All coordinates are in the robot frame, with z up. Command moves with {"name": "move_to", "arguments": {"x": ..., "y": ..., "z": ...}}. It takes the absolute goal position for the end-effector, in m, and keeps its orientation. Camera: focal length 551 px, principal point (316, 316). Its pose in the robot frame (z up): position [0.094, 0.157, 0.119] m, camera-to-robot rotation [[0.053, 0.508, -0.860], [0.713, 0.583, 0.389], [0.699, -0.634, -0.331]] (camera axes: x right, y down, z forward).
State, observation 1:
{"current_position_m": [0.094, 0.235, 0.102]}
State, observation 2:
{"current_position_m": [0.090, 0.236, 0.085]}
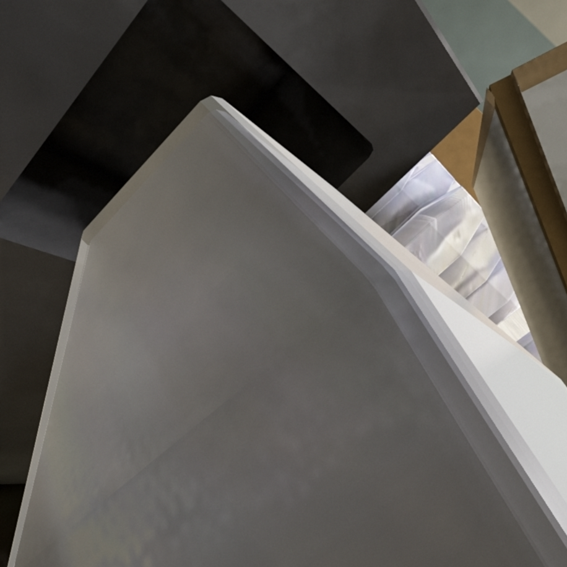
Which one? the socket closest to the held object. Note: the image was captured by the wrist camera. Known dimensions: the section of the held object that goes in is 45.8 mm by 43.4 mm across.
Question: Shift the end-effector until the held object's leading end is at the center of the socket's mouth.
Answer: {"name": "move_to", "arguments": {"x": 0.085, "y": 0.232, "z": 0.086}}
